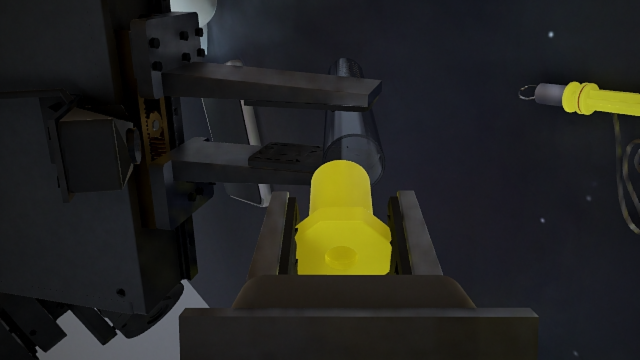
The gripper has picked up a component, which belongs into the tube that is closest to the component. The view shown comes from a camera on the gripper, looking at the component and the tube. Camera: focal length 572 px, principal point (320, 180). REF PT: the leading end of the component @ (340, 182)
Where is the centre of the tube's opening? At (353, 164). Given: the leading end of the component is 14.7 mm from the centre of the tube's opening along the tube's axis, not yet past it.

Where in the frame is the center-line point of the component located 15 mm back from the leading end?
(341, 219)

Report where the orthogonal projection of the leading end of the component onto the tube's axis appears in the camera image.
(355, 182)

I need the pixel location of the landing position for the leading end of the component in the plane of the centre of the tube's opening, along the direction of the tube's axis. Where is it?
(339, 164)

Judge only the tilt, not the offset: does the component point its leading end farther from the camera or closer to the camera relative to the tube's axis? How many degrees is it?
17° closer

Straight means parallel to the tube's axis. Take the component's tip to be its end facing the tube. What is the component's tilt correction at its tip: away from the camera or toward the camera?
The tip needs 17° away from the camera.

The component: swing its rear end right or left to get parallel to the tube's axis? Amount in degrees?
1° right
